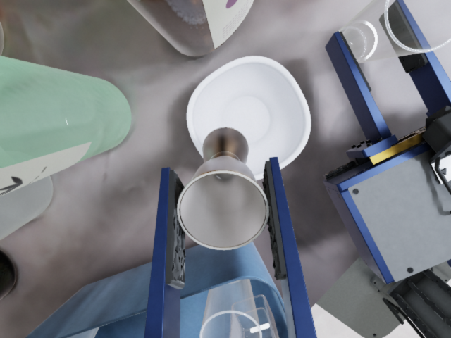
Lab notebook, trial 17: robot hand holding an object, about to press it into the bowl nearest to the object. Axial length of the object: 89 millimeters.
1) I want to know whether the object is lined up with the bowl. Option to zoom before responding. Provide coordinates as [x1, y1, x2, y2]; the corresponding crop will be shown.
[90, 0, 340, 250]
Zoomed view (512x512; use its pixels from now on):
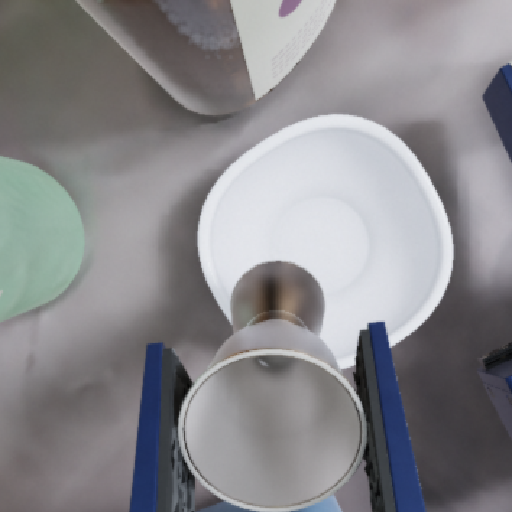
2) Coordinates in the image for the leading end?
(277, 306)
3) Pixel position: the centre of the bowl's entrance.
(325, 250)
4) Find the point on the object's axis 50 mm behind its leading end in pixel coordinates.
(277, 364)
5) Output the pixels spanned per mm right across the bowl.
2.4
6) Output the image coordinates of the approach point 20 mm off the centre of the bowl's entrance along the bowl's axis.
(329, 254)
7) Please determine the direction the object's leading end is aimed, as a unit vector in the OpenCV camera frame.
[0.00, -0.40, 0.92]
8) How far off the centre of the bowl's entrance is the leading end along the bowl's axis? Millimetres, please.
Hard to tell when looking along the axis: probably 16 to 41 mm. A look from the side would settle it.
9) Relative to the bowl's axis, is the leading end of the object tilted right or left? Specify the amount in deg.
left, 1°
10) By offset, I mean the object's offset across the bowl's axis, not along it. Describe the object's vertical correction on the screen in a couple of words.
Move it up
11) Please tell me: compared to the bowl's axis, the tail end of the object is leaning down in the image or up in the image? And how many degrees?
down, 10°
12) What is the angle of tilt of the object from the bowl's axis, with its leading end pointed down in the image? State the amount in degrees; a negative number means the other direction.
-10
